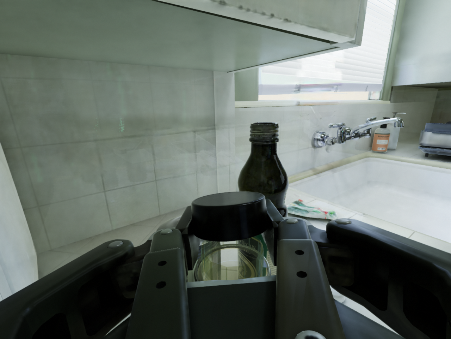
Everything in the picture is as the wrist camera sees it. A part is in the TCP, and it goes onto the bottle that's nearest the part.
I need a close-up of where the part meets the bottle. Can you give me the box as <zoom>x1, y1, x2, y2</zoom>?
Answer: <zoom>170, 180, 280, 290</zoom>
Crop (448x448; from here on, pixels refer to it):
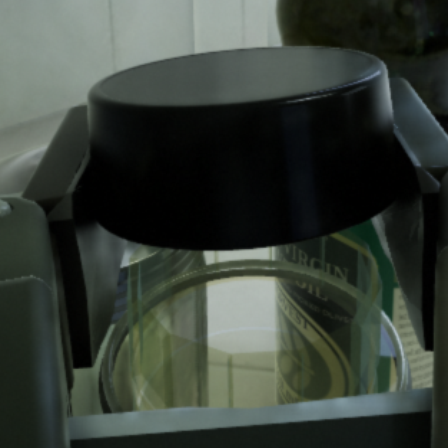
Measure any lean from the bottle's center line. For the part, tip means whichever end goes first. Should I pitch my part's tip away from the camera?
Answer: Yes.
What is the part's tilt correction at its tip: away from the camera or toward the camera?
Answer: The tip needs 13° away from the camera.
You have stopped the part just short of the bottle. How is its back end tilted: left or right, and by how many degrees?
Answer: Left, 4°
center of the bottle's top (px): (252, 269)
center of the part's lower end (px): (246, 191)
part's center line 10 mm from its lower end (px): (240, 116)
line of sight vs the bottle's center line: 54°
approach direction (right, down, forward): [0.02, 0.96, 0.28]
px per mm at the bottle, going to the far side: 4.6
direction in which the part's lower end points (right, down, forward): [0.09, 0.99, 0.05]
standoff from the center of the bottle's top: 12.0 mm
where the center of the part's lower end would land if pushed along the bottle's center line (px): (248, 269)
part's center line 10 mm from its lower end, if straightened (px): (245, 123)
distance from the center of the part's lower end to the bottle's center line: 0.6 mm
